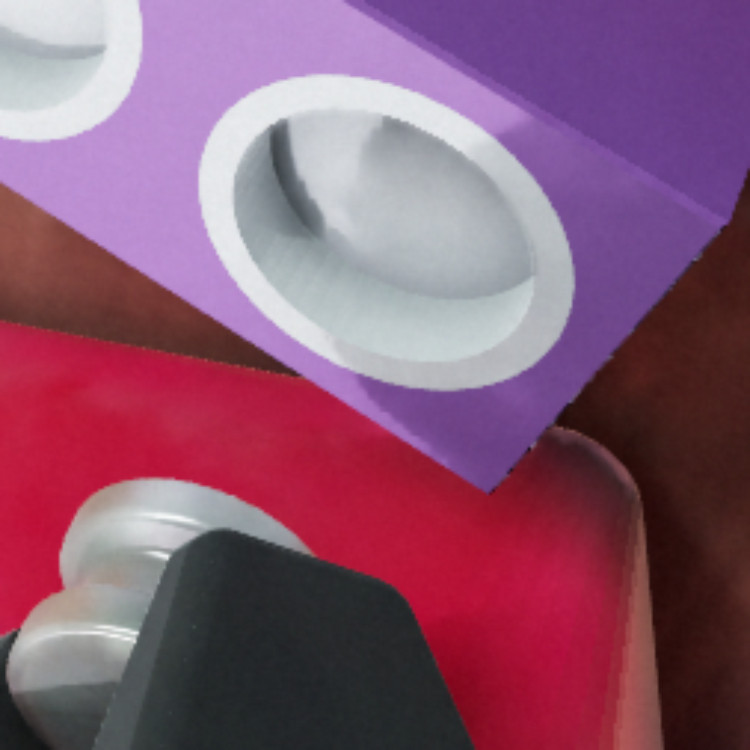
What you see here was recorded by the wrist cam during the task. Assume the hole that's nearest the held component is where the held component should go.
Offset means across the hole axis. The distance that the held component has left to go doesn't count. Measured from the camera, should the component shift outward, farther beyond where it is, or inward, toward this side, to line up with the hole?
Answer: Inward
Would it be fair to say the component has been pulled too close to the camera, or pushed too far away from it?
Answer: pushed
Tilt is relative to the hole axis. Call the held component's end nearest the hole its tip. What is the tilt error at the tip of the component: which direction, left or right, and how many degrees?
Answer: Left, 6°
